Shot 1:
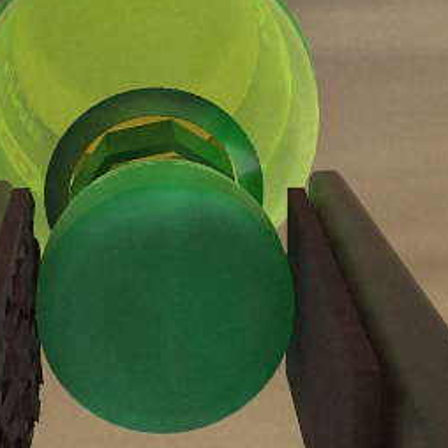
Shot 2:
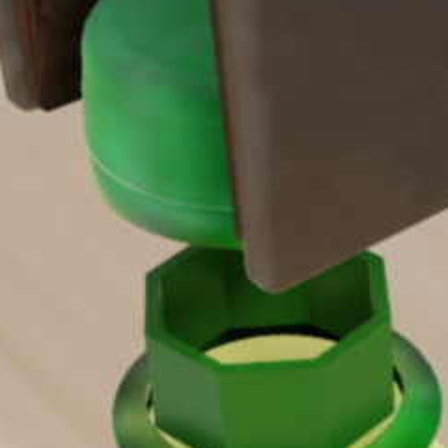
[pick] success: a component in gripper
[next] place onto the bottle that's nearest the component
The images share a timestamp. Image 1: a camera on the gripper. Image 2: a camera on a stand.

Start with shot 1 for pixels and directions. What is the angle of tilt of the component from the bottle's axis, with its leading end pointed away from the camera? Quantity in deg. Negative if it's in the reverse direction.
4

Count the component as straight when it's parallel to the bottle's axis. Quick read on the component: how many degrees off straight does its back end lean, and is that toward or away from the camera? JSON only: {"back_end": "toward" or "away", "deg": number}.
{"back_end": "toward", "deg": 4}

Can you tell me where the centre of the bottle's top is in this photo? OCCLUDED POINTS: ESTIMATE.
(158, 227)

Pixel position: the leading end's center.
(162, 273)

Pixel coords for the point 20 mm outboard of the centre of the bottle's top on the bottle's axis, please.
(165, 285)

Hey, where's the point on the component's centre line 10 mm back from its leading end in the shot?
(165, 300)

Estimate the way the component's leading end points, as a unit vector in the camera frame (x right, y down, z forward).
[-0.09, -0.15, 0.99]

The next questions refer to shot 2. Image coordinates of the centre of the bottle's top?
(265, 294)

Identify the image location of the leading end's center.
(250, 163)

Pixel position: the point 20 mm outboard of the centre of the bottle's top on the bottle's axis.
(250, 116)

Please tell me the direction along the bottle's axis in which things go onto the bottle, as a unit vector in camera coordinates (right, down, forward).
[0.12, 0.82, 0.56]

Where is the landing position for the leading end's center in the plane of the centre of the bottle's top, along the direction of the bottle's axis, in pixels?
(261, 295)

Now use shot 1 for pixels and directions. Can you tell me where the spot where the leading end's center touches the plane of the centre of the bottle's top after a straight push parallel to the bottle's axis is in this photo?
(157, 230)

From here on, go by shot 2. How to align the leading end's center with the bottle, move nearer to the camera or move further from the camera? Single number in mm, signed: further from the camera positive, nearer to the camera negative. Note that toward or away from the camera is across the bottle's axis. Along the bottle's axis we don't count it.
0
